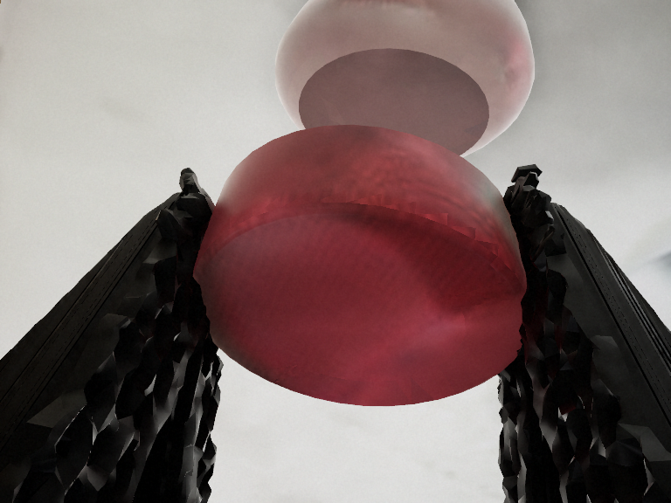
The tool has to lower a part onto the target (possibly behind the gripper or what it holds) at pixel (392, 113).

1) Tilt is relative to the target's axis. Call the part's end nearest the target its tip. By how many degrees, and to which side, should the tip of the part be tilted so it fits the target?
4.0° to the right
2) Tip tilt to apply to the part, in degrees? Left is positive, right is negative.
-4.0°
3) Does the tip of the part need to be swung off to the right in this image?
Yes.
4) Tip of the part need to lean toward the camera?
Yes
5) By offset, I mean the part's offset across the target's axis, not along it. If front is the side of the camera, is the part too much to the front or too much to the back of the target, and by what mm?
Too much to the back, 0.6 mm.
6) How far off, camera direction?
0.6 mm too far from the camera.
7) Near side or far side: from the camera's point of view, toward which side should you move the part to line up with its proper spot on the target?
Near side
